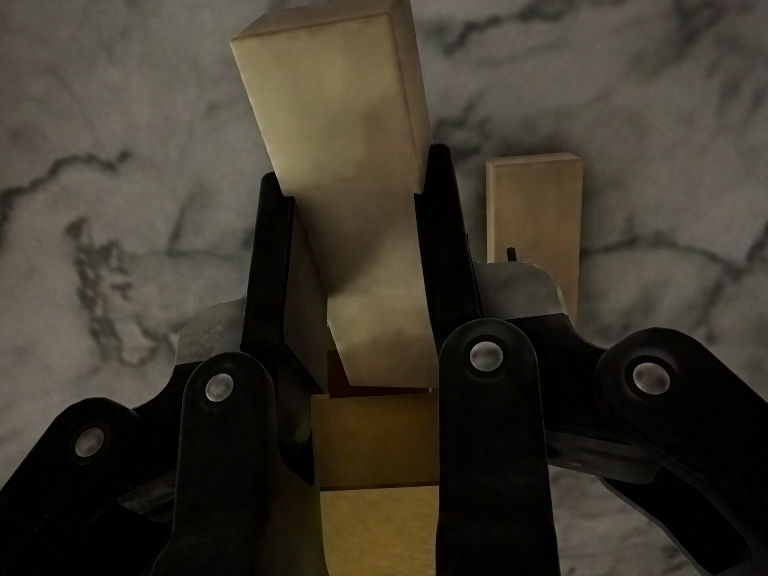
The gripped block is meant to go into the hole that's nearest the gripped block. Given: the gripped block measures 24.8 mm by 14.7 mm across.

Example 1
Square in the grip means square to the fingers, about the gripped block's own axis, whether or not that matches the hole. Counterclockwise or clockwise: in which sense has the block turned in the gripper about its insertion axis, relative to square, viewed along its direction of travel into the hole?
Clockwise

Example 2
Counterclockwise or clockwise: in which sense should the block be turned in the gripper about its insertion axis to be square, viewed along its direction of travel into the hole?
Counterclockwise

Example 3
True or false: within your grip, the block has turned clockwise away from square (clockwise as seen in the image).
True

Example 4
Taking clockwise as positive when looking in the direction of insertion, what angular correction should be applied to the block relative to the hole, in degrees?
-12.9°

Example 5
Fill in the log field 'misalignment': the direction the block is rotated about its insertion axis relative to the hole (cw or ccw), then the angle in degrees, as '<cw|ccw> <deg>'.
cw 12.9

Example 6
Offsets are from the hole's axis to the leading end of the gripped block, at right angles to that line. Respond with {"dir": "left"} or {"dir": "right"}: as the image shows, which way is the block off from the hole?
{"dir": "right"}

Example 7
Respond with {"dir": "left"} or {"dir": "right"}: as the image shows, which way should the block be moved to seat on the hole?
{"dir": "left"}

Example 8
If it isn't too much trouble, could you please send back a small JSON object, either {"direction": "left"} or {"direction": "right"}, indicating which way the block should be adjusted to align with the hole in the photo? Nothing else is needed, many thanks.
{"direction": "left"}

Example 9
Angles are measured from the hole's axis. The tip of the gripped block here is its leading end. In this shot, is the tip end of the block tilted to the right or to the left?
It's tilted to the right.

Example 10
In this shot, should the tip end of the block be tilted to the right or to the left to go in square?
It should be tilted to the left.

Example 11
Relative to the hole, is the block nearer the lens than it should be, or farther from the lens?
Nearer

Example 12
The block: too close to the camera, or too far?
Too close
